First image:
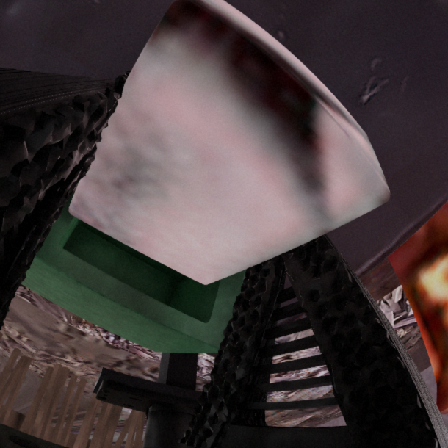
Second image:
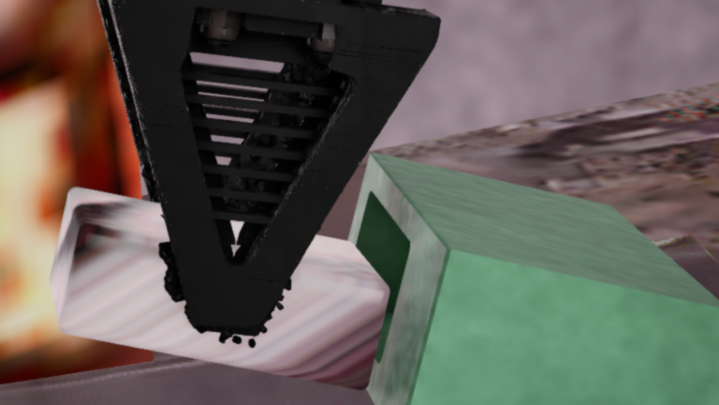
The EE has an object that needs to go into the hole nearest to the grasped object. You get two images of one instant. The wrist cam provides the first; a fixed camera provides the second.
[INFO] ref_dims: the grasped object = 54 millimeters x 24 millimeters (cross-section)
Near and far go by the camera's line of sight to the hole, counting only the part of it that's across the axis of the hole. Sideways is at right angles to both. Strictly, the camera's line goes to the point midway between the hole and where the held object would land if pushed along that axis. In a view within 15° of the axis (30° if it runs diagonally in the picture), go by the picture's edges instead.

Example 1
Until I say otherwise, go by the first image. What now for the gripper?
Roll the object 3 deg clockwise, as seen from its tail end. Shift the object 8.0 mm toward the bottom of the picture and 6.0 mm toward the viewer. Then guide it straight in.
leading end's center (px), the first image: (150, 225)
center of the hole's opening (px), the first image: (152, 254)
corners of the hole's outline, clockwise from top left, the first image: (97, 181), (225, 259), (208, 324), (56, 244)
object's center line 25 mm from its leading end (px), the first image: (189, 189)
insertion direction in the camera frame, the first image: [-0.47, 0.40, 0.79]
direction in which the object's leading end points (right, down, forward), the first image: [-0.48, 0.40, 0.78]
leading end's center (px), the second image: (361, 314)
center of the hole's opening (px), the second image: (374, 273)
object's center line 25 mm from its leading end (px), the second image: (253, 293)
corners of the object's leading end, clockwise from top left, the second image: (355, 241), (393, 286), (368, 393), (333, 340)
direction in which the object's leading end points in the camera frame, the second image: [0.96, 0.20, 0.18]
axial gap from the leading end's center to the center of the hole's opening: 1.6 mm
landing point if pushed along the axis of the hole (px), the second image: (368, 315)
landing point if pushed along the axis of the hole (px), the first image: (148, 227)
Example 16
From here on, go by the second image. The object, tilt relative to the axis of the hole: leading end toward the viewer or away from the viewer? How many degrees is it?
toward, 1 deg
